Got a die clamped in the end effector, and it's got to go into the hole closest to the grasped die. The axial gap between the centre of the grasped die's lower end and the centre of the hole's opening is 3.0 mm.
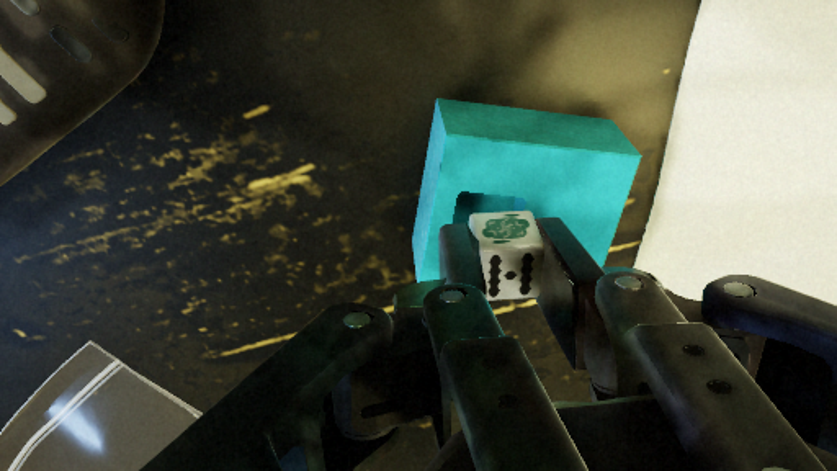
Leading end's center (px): x=498, y=236
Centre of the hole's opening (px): x=486, y=225
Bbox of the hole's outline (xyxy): [446, 191, 527, 257]
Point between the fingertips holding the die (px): x=500, y=256
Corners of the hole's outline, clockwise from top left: x=458, y=191, x=527, y=198, x=512, y=257, x=446, y=251
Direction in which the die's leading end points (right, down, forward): [-0.09, -0.56, 0.82]
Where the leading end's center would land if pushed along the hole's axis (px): x=496, y=230
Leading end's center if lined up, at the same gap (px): x=487, y=231
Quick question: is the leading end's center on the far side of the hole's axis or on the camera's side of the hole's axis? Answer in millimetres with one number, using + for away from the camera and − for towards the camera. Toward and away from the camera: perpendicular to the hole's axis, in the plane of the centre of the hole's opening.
+2.5
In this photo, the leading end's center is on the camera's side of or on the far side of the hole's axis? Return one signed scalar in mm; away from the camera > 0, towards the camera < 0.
+2.5
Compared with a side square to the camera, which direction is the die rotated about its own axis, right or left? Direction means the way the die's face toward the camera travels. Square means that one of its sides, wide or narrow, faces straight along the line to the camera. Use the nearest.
Right
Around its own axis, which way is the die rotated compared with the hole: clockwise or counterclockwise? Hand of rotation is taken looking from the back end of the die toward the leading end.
Counterclockwise
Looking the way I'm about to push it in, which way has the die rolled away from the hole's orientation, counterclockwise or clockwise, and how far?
Counterclockwise, 9°.
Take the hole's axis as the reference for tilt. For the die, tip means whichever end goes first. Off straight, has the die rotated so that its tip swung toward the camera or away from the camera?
Toward the camera
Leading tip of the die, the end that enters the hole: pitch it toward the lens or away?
Away
